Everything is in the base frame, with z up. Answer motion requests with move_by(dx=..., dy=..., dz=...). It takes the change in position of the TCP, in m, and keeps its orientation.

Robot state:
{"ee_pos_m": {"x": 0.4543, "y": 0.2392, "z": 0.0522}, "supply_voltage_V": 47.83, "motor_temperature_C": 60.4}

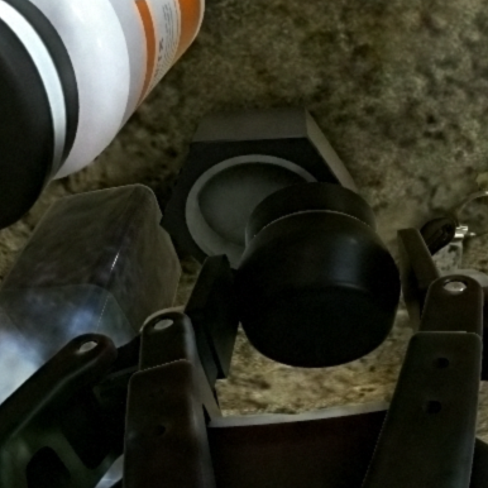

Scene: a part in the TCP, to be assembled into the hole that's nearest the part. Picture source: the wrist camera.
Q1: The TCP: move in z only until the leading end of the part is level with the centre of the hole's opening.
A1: move_by(dx=0.0000, dy=0.0000, dz=-0.0084)

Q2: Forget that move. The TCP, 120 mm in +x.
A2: move_by(dx=0.1200, dy=0.0000, dz=0.0000)
